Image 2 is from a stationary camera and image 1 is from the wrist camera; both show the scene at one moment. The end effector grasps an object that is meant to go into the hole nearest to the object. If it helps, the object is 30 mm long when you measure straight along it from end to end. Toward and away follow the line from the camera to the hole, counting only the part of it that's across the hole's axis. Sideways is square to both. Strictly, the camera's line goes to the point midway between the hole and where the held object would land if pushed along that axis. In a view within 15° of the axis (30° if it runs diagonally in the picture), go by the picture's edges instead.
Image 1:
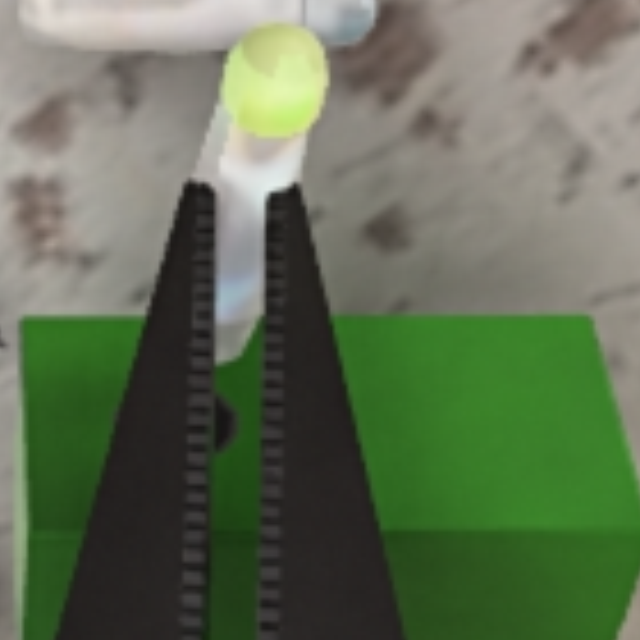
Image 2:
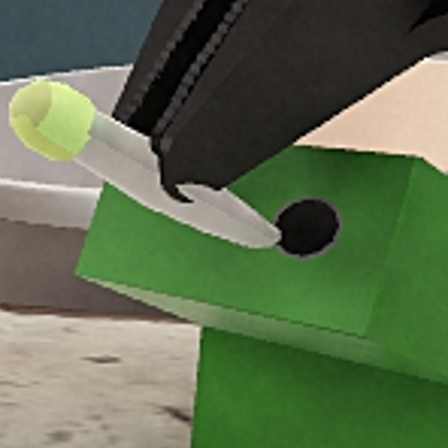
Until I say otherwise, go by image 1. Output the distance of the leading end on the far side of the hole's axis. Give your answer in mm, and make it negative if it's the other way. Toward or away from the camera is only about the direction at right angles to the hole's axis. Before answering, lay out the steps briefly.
Image 1: leading end at (200, 356), hole at (176, 423)
Image 2: leading end at (262, 238), hole at (305, 227)
Let g be the gap along the axis, d the offset away from image 1's camera, and s the offset to the right in image 1
s ≈ 1.1 mm
In image 1 it looks 4.5 mm out along the axis: 0.61 g + 0.79 d = 4.5
In image 2 it looks 2.9 mm across the axis (down is positive): 0.99 d + 0.11 s = 2.9
Solving: g = 3.7 mm, d = 2.8 mm
=> +2.8
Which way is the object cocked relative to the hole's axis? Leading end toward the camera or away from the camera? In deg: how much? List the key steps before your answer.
Leading end at (200, 356)
30 mm back along its center line: (282, 38)
If it were straight, that would be at (240, 18)
The difference has a component of 13.8 px toward the camera
At about 11.96 px/mm, that's 13.8 / 11.96 = 1.2 mm
Its tail end leans asin(1.2 / 30) = 2° that way, so its leading end points away from the camera
=> away, 2°
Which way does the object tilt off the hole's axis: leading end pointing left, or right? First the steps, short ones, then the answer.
Leading end at (200, 356)
30 mm back along its center line: (282, 38)
If it were straight, that would be at (240, 18)
The difference has a component of 43.0 px right
At about 17.92 px/mm, that's 43.0 / 17.92 = 2.4 mm
Its tail end leans asin(2.4 / 30) = 5° that way, so its leading end points left
=> left
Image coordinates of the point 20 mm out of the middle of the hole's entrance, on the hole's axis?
(198, 217)
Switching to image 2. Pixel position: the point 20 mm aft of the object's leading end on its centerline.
(114, 152)
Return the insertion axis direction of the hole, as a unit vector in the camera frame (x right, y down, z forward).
[0.59, 0.29, 0.75]
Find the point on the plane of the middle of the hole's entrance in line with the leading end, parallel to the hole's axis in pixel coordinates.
(285, 250)
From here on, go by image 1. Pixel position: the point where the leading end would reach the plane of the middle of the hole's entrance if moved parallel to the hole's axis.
(196, 391)
